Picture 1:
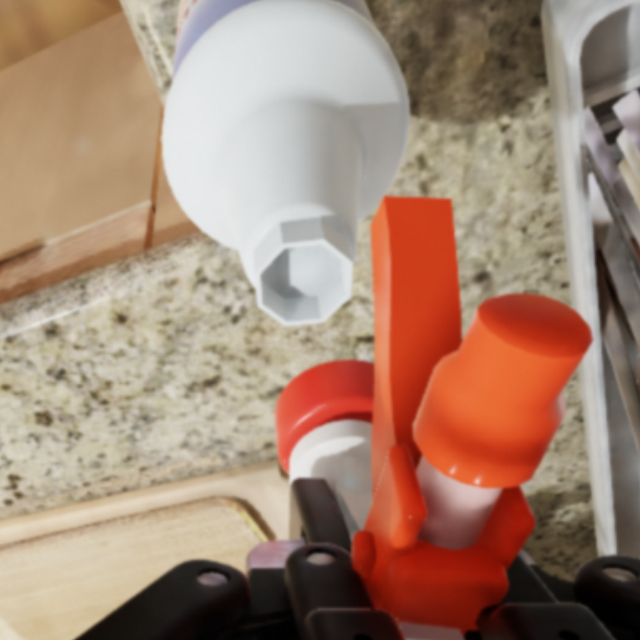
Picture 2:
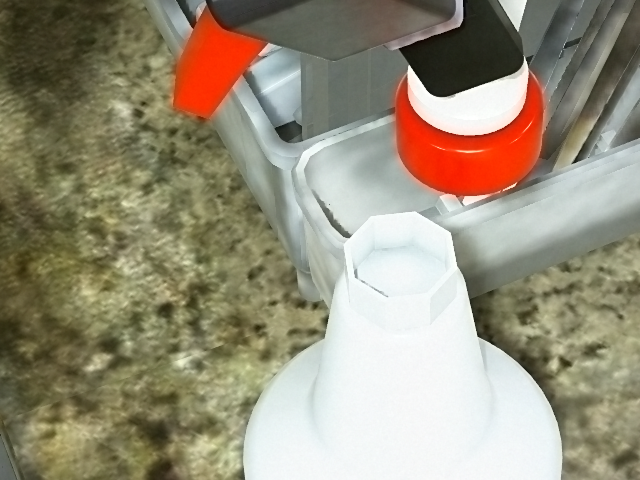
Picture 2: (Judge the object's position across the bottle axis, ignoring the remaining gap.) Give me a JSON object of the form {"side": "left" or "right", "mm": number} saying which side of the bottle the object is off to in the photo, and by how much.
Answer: {"side": "right", "mm": 15.6}

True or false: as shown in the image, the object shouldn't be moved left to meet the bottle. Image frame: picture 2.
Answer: False

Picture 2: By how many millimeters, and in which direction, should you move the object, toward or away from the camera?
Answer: 8.7 mm toward the camera

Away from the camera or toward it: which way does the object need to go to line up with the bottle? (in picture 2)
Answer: toward

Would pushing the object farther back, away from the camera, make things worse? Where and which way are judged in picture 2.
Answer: Yes
